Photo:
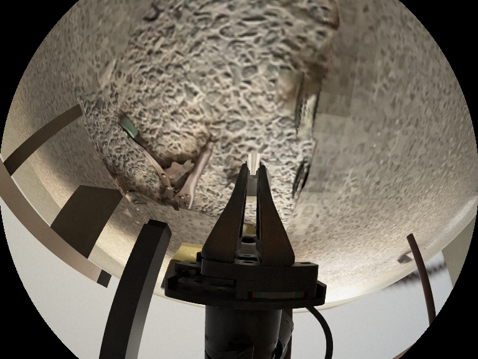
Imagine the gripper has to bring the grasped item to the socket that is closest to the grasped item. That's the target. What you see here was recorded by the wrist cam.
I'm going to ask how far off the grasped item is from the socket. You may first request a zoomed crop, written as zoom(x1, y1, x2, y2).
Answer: zoom(220, 140, 320, 240)
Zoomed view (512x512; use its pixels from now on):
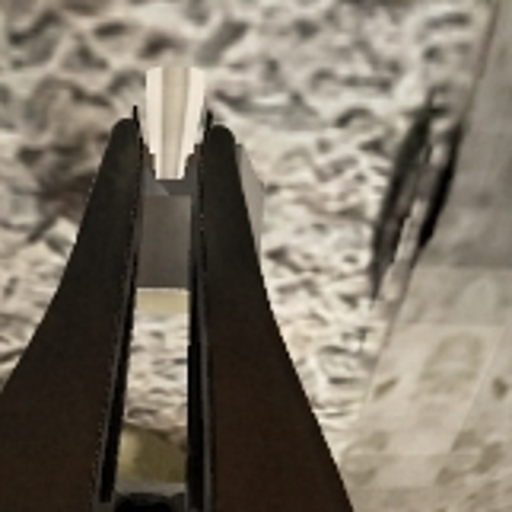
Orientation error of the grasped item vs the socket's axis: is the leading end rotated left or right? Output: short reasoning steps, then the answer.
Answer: Leading end at (169, 172)
50 mm back along its center line: (173, 108)
If it were straight, that would be at (98, 79)
The difference has a component of 73.1 px right
At about 6.6 px/mm, that's 73.1 / 6.6 = 11.1 mm
Its tail end leans asin(11.1 / 50) = 13° that way, so its leading end points left
Answer: left
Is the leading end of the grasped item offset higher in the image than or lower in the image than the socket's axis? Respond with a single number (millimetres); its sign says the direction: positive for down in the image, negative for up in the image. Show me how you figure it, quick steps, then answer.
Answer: Leading end at (169, 172), socket at (171, 180)
Gap along the axis ≈ 0.9 mm
Pushed straight in, it lands at (170, 173)
Its miss has a component of 7.5 px up in the image
Scale that way ≈ 4.72 px/mm
Offset = 7.5 / 4.72 = 1.6 mm
Answer: -1.6
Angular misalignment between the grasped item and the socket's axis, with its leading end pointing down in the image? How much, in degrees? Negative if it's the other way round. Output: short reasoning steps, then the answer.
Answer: Leading end at (169, 172)
50 mm back along its center line: (173, 108)
If it were straight, that would be at (98, 79)
The difference has a component of 33.1 px down in the image
At about 6.31 px/mm, that's 33.1 / 6.31 = 5.2 mm
Its tail end leans asin(5.2 / 50) = 6° that way, so its leading end points up in the image
Answer: -6
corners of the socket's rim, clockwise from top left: (145, 164), (199, 165), (197, 196), (142, 195)
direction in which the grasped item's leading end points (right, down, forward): [0.07, 0.15, 0.99]
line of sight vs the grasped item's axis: 11°
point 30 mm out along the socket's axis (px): (134, 133)
